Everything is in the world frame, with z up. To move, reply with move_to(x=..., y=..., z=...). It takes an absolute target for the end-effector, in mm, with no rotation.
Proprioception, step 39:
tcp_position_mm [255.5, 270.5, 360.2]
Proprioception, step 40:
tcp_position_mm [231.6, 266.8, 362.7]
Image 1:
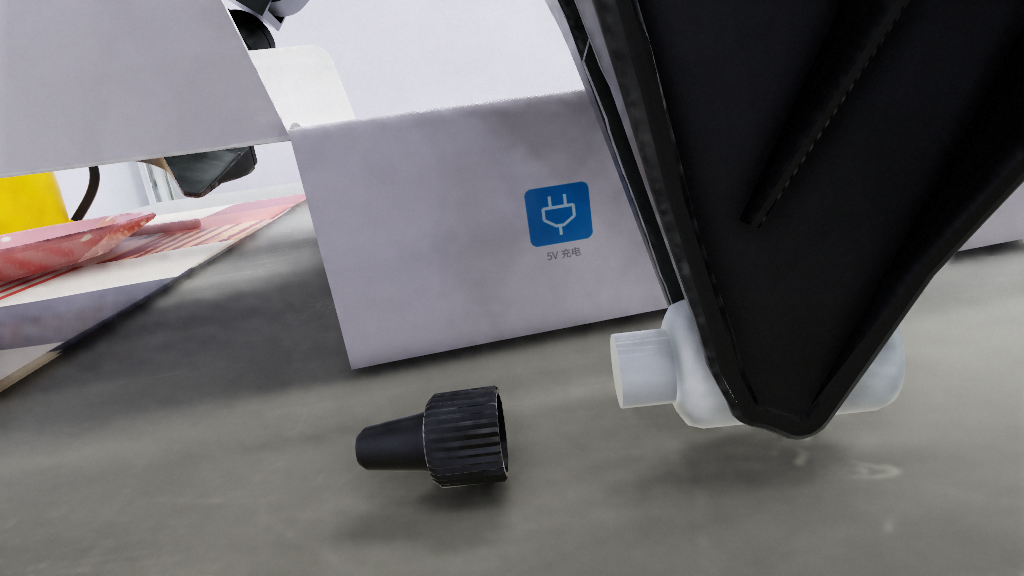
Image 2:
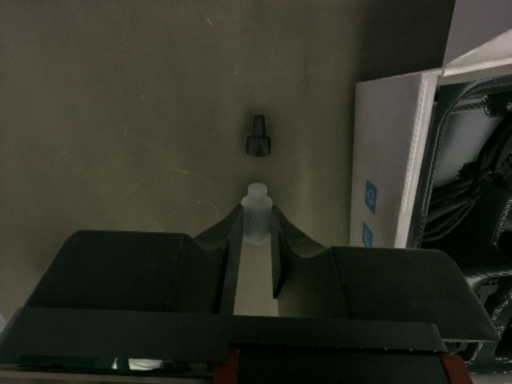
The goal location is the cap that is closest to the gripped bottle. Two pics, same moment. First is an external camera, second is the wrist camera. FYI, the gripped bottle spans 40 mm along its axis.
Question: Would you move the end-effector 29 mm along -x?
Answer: move_to(x=202.6, y=266.8, z=362.7)
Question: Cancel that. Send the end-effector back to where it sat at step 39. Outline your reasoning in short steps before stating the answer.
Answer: Now at [231.6, 266.8, 362.7]
Move by [23.9, 3.7, -2.5]
x: 231.6 + 23.9 = 255.5
y: 266.8 + 3.7 = 270.5
z: 362.7 - 2.5 = 360.2
So: move_to(x=255.5, y=270.5, z=360.2)
